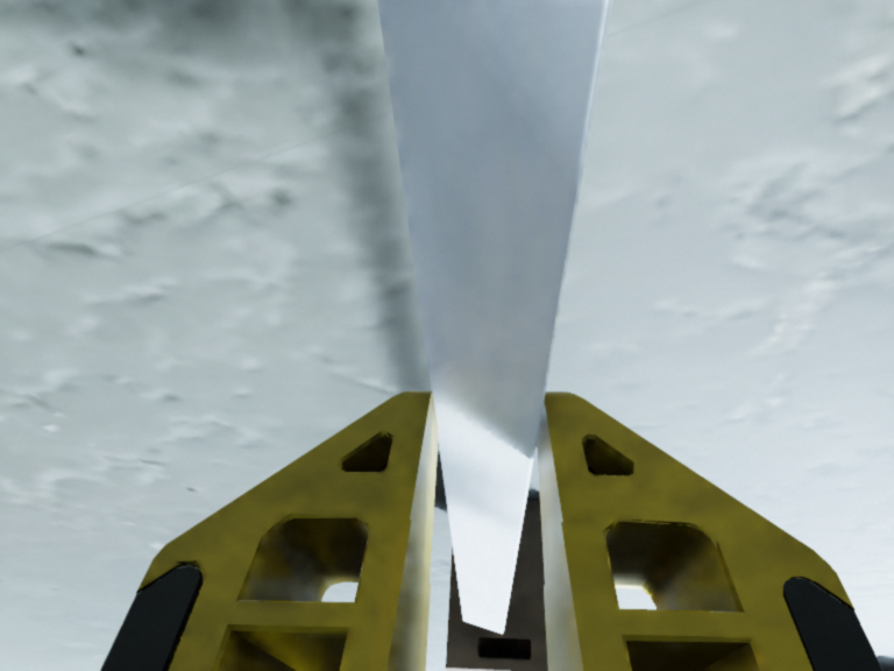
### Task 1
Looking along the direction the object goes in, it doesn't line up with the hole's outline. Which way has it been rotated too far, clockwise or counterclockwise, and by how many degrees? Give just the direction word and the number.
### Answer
clockwise 14.7

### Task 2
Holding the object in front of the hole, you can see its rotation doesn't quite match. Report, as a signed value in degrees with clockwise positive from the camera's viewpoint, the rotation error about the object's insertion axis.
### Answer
+14.7 degrees

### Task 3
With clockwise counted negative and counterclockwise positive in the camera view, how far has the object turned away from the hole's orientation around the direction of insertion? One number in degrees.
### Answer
-14.7°

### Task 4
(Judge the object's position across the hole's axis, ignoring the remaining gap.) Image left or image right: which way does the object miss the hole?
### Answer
Image left

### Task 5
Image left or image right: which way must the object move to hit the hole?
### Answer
Image right

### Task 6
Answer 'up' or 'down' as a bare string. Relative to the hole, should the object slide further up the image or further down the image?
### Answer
down

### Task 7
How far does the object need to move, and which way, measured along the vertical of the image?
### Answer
0.7 mm toward the bottom

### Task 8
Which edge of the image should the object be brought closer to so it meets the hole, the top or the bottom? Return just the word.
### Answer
bottom

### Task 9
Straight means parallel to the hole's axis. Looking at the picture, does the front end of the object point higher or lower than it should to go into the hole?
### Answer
higher
